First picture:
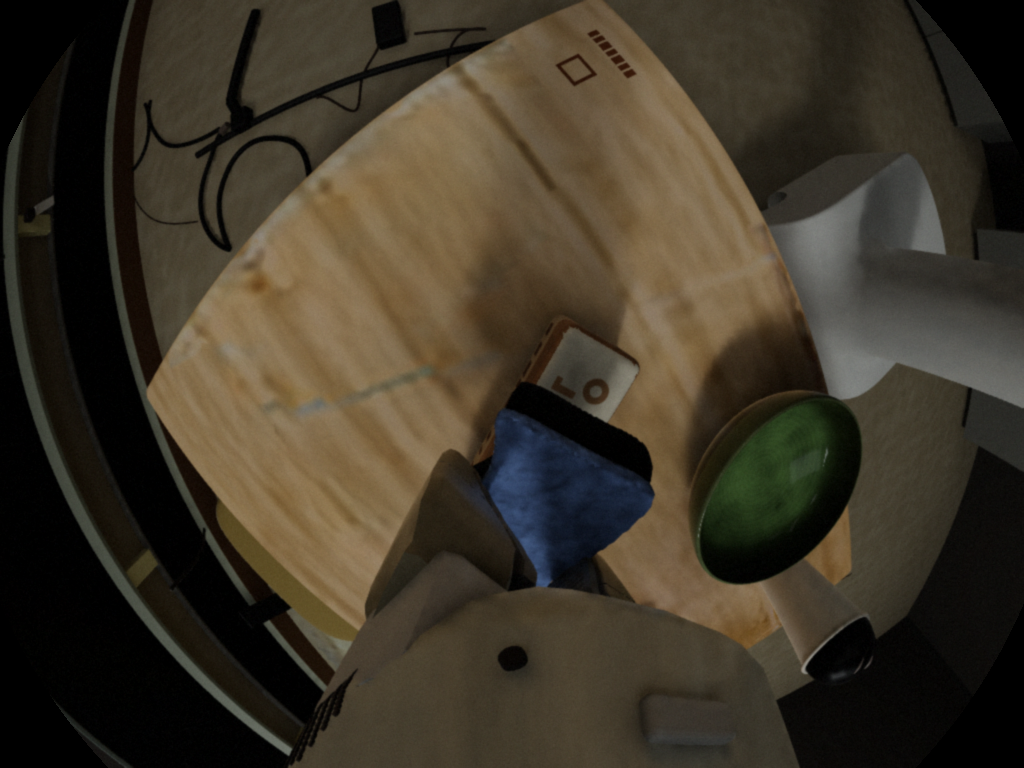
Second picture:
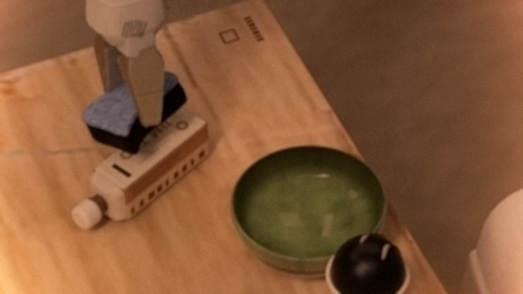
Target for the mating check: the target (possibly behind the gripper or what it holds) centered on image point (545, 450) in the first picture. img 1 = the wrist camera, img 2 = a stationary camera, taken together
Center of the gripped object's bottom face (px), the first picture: [533, 483]
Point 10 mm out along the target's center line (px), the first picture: [546, 458]
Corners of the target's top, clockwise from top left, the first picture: [571, 328], [640, 369], [523, 544], [459, 518]
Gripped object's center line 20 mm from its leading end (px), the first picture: [524, 505]
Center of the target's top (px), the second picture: [150, 144]
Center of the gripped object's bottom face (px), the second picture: [140, 119]
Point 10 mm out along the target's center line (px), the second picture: [150, 138]
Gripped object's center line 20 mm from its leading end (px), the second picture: [134, 108]
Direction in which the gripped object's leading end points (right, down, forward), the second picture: [0.31, 0.67, 0.68]
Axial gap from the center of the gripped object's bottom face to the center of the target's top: 40.4 mm
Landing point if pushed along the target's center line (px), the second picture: [143, 142]
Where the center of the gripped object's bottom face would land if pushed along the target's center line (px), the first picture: [529, 450]
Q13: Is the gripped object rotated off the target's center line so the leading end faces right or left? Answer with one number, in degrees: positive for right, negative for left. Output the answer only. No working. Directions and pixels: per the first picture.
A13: 16
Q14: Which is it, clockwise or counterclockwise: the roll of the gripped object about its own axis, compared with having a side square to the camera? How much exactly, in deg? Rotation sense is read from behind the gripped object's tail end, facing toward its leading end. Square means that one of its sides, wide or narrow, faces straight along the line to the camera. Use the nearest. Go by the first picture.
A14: 11 degrees clockwise
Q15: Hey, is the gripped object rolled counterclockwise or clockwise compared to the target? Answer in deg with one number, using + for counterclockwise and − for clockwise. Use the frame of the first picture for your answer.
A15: 1
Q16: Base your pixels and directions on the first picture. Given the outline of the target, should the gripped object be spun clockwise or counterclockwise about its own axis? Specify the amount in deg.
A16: 1 degree clockwise
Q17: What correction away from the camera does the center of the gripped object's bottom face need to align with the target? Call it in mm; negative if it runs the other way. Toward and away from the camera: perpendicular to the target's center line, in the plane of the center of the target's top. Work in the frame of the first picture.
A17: 2.1
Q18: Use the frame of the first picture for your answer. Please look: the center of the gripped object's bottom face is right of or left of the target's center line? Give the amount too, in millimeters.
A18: 10.0 mm left
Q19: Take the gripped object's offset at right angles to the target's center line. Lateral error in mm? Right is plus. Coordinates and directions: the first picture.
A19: -10.0 mm
